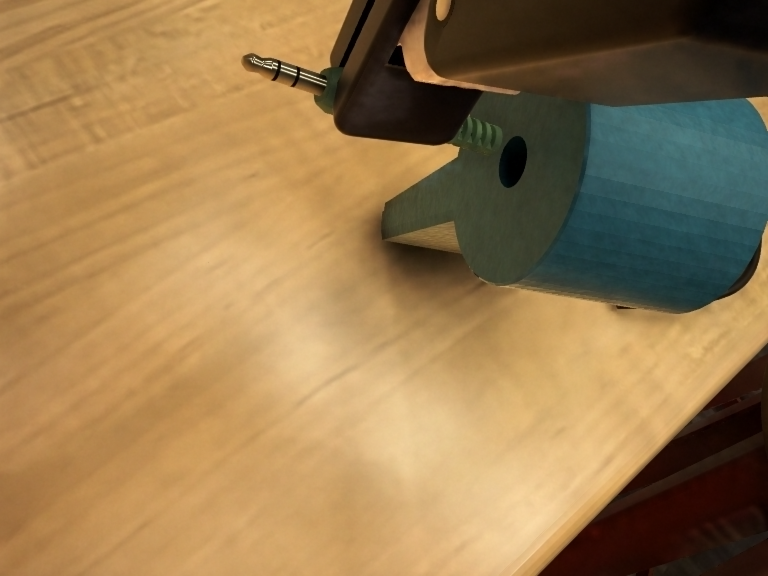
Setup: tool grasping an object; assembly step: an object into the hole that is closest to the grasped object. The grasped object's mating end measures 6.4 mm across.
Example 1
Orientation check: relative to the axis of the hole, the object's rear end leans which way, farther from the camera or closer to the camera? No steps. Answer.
Closer

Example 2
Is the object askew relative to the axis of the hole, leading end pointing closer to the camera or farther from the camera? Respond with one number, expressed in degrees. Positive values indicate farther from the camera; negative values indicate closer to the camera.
+5

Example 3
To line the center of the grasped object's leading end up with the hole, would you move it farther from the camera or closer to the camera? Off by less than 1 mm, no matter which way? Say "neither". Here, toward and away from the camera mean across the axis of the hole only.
neither

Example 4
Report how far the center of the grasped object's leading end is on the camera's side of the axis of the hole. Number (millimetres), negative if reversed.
+0.2

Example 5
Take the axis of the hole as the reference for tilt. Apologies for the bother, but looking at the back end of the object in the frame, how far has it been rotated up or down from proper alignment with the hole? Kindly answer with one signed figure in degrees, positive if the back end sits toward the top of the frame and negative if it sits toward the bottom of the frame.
+4°

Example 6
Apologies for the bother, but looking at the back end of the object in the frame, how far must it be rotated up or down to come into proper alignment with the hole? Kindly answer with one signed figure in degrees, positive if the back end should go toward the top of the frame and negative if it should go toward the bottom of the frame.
-4°

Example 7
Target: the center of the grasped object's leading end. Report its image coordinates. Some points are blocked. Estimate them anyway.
x=493, y=141

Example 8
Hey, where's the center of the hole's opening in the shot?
x=512, y=161

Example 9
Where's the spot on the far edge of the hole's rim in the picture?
x=500, y=158

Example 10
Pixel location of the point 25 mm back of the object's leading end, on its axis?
x=379, y=104

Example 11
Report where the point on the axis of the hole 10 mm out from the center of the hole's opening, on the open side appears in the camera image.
x=466, y=151

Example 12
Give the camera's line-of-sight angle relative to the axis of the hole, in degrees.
60

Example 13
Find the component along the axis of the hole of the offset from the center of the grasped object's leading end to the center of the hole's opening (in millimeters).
5.1

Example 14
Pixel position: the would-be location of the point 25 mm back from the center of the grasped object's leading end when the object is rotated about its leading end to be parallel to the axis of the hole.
x=371, y=113

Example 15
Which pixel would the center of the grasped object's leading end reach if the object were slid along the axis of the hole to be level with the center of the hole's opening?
x=516, y=146
